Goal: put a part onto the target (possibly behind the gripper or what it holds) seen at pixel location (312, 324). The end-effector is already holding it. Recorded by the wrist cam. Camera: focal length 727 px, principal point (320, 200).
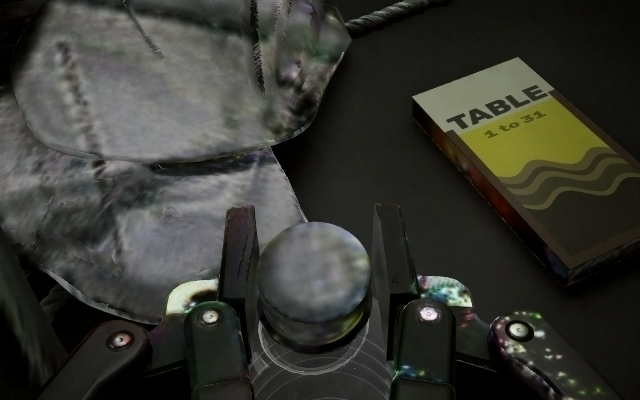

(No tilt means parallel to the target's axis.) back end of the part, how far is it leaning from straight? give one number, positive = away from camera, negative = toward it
-10°
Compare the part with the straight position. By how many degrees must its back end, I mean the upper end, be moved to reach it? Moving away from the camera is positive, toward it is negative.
+10°
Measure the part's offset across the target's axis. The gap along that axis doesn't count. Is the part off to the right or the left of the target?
It's off to the right.
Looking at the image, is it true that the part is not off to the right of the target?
No
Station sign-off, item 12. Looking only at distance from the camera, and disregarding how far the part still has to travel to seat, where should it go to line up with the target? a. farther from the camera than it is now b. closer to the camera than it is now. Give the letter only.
a
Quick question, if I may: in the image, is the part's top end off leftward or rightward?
It is off 3° rightward.
